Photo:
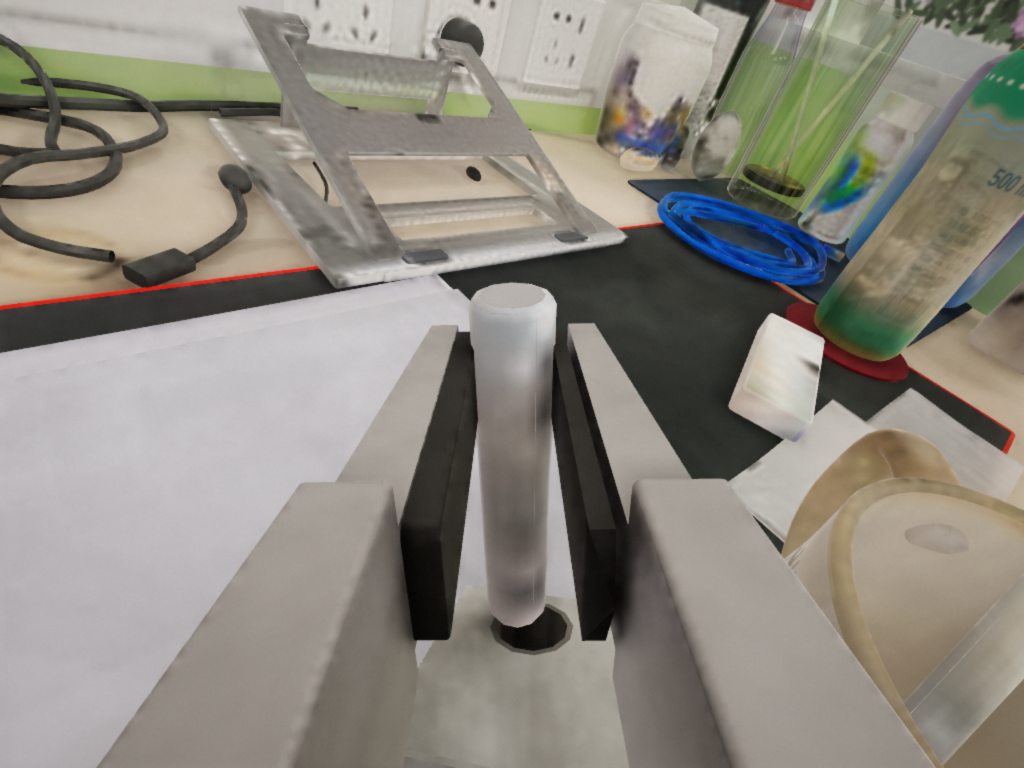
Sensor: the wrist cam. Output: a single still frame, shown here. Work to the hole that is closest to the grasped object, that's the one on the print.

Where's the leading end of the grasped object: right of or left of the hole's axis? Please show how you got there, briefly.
Leading end at [516, 603], hole at [531, 626]
Gap along the axis ≈ 5.0 mm
Pushed straight in, it lands at [517, 625]
Its miss has a component of 14.6 px left
Scale that way ≈ 4.85 px/mm
Offset = 14.6 / 4.85 = 3.0 mm
=> left
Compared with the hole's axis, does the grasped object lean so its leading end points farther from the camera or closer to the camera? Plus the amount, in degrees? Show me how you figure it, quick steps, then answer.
If it were straight, the grasped object would be seen about 56° from end-on
It's seen about 34° from end-on
Its back end leans 56 - 34 = 22° closer to the camera, so its leading end points farther from the camera
=> farther, 22°
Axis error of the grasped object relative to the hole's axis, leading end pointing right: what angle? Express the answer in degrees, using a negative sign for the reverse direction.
0
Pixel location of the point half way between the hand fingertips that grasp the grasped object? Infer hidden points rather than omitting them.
[513, 366]
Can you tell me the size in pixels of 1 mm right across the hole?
4.9
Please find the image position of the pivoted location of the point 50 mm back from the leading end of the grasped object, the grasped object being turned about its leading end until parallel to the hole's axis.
[514, 361]
